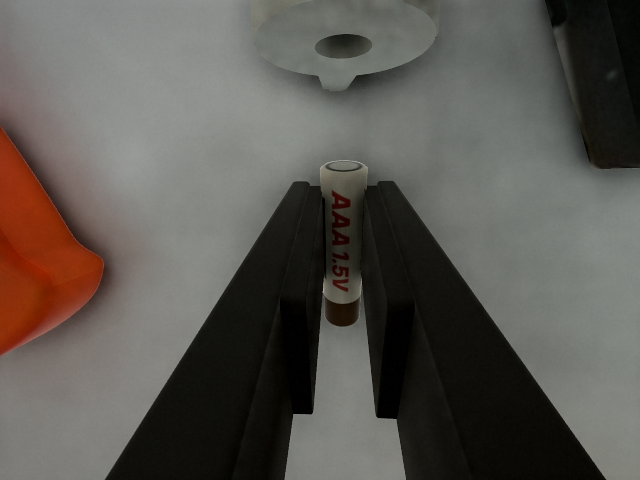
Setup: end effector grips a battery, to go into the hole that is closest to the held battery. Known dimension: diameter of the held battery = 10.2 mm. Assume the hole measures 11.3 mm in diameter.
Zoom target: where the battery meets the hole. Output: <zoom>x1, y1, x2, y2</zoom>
<zoom>240, 20, 610, 390</zoom>
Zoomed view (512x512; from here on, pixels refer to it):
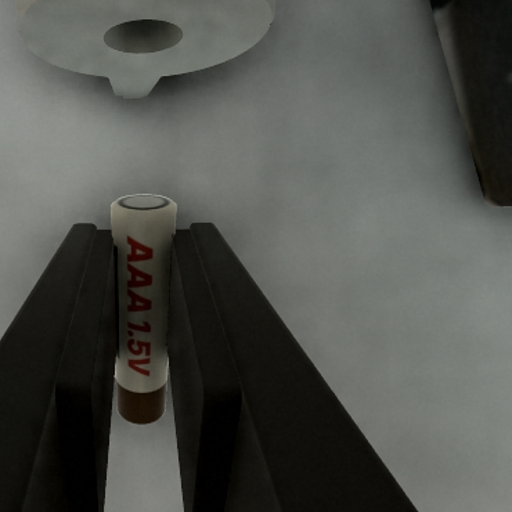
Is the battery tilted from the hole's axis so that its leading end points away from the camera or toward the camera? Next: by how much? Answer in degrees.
Toward, 19°
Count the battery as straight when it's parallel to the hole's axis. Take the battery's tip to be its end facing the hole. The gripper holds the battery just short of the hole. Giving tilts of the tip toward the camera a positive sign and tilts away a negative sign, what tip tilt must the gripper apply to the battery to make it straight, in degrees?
-19°
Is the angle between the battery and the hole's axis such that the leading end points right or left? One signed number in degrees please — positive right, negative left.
+1
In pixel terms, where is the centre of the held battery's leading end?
[143, 201]
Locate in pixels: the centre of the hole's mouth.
[142, 38]
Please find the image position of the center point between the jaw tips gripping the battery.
[142, 287]
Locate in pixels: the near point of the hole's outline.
[142, 19]
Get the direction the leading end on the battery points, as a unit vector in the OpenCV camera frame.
[-0.03, -0.86, -0.50]
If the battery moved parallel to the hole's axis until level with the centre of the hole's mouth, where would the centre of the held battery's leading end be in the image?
[144, 39]
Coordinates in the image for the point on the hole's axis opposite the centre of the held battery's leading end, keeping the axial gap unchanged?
[142, 201]
